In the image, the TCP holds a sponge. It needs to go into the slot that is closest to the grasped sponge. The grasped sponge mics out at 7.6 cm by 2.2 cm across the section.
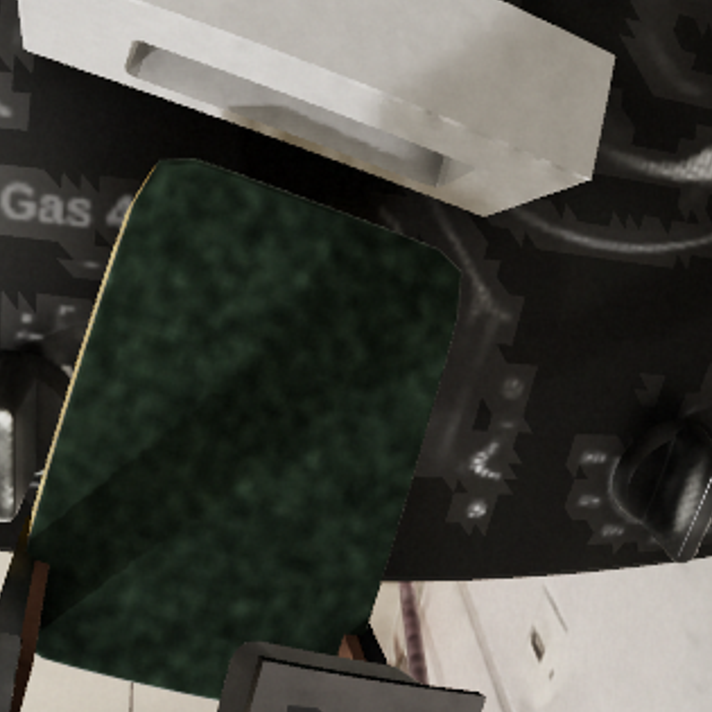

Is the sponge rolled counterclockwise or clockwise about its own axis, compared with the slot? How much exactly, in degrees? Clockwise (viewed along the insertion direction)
clockwise, 1°
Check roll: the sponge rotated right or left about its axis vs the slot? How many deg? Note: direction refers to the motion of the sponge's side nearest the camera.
right, 1°
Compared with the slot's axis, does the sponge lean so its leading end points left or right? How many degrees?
0°
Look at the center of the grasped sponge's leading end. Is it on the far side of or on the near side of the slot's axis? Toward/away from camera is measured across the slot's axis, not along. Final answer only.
far side
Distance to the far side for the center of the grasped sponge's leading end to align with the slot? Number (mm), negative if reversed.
-13.0
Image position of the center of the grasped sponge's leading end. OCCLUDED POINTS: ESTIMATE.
(309, 208)
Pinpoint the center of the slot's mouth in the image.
(297, 118)
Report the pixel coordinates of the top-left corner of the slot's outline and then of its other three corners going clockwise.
(131, 37), (479, 169), (436, 189), (123, 74)
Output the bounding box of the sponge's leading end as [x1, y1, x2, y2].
[172, 153, 440, 256]
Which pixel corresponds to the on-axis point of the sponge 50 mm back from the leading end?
(243, 424)
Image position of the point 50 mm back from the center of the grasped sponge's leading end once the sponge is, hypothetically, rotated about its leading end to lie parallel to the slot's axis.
(245, 424)
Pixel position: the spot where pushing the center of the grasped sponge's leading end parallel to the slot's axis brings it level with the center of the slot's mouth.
(328, 147)
